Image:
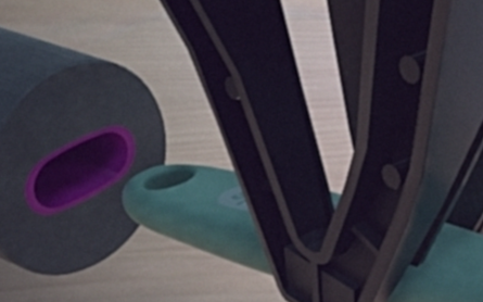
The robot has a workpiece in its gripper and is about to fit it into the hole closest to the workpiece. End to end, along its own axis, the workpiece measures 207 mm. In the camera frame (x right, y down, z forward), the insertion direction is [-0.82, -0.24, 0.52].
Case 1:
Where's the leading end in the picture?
[140, 186]
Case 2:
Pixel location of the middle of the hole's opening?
[82, 169]
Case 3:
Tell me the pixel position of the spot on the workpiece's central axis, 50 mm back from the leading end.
[369, 250]
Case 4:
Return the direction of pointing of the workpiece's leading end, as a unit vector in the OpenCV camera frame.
[-0.77, -0.14, 0.62]
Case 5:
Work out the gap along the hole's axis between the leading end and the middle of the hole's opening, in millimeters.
10.5 mm
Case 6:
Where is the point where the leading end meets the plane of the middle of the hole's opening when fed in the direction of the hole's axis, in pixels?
[95, 169]
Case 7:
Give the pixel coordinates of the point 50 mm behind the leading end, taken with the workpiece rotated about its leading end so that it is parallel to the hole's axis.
[392, 281]
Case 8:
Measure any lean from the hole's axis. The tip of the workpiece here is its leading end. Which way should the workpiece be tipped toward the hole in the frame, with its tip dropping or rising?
rising
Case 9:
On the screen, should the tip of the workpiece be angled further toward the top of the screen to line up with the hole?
Yes
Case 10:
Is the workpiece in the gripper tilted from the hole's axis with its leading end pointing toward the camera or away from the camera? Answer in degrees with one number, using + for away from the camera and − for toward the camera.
7.9
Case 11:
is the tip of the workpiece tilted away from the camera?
yes
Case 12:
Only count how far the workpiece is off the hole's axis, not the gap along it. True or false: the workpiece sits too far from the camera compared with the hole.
True
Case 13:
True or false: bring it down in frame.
True
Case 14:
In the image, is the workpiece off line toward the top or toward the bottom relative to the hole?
Toward the top
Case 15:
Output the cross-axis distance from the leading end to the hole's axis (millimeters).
2.6 mm
